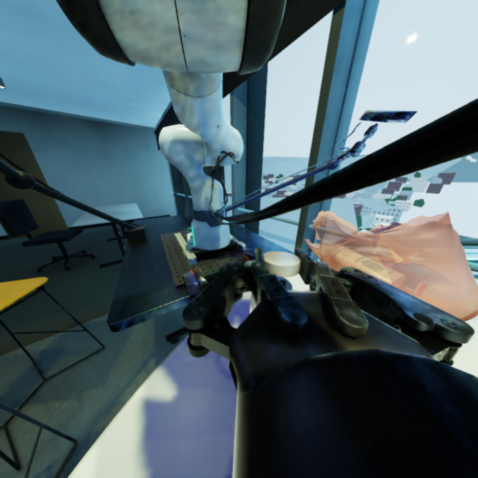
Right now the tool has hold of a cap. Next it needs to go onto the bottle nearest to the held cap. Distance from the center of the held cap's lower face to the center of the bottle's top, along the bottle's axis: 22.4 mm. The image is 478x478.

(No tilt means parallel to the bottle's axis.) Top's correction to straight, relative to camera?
7° toward the camera.

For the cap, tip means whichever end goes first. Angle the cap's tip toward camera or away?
away

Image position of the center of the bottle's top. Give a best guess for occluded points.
(276, 284)

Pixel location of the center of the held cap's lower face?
(279, 268)

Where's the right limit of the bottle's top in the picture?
(292, 288)

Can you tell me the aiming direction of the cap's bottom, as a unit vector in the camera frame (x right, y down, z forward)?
[0.00, 0.97, 0.25]

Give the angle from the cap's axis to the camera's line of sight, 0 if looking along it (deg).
65°

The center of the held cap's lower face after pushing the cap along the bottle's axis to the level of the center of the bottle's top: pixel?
(277, 284)

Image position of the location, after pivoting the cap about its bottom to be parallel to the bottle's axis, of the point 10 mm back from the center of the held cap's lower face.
(280, 259)
